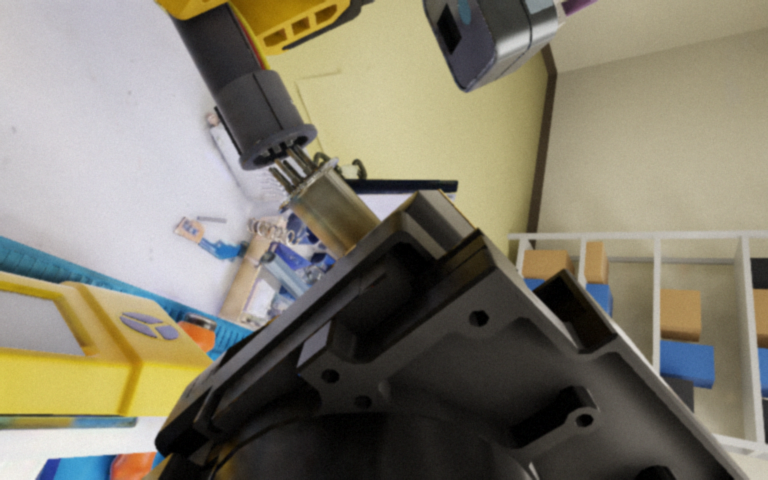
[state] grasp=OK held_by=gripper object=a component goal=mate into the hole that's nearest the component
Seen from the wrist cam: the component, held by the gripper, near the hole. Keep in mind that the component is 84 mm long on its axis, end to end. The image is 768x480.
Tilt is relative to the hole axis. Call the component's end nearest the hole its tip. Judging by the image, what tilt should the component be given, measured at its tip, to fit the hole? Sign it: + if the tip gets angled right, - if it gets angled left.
16°
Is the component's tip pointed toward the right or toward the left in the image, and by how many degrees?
Toward the left, 16°
